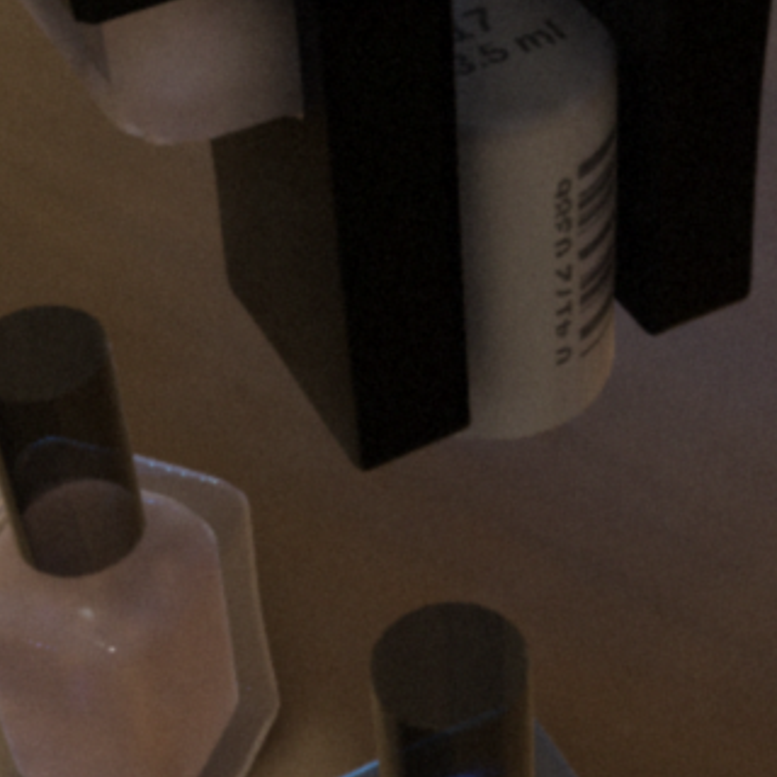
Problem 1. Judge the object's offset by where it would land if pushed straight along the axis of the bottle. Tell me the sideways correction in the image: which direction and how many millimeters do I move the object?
Left, 4.4 mm
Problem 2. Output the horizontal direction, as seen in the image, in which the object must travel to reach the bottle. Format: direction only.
left
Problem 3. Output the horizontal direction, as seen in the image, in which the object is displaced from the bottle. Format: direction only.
right
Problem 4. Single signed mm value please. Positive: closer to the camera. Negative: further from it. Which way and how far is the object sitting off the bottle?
-2.8
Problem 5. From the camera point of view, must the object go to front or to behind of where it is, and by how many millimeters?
To front, 2.8 mm
